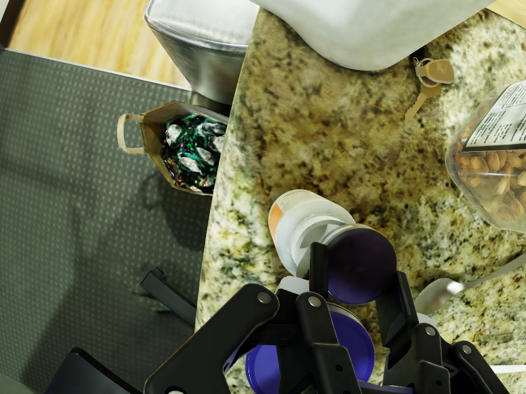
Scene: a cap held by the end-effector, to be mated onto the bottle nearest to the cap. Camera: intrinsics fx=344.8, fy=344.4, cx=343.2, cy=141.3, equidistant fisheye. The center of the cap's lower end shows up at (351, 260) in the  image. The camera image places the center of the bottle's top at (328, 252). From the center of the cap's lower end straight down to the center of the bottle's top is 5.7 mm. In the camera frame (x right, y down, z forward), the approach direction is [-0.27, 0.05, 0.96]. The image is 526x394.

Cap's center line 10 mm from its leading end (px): (357, 266)
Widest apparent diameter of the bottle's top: 68 px
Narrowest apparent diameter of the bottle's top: 63 px
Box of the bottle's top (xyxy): [295, 220, 360, 284]
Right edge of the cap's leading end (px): (387, 257)
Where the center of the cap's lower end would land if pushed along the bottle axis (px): (348, 257)
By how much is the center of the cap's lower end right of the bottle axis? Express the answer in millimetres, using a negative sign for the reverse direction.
10.9
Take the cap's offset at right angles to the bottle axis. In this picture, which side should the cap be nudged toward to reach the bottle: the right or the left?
It should be nudged toward the left.
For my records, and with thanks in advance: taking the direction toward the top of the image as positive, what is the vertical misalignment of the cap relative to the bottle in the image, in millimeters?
-3.4 mm
